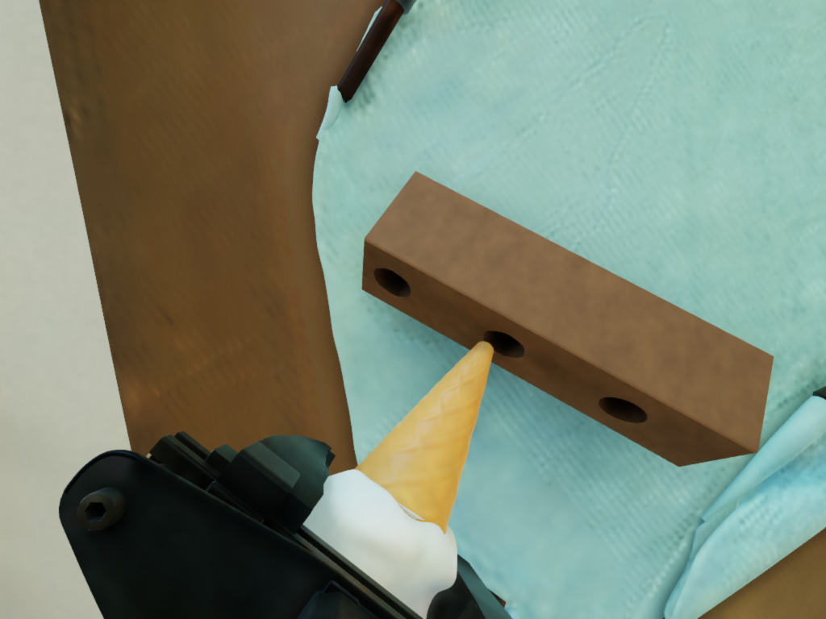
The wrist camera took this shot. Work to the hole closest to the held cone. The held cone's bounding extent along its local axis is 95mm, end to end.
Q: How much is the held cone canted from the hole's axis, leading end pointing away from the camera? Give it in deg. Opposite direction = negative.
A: -4
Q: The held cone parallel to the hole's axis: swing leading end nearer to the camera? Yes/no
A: no
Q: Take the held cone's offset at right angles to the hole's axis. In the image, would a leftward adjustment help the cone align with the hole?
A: No
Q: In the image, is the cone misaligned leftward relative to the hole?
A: Yes
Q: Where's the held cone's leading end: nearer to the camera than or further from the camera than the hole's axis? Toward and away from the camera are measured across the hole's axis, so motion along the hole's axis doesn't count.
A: nearer
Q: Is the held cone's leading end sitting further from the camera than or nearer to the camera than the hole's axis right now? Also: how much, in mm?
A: 2.7 mm nearer
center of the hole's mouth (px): (503, 344)
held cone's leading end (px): (487, 343)
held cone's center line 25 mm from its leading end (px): (448, 412)
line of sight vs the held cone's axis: 67 degrees
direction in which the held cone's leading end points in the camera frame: [0.52, -0.78, 0.36]
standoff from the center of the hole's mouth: 3.5 mm
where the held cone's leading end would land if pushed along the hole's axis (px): (492, 334)
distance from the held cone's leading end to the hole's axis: 5.2 mm
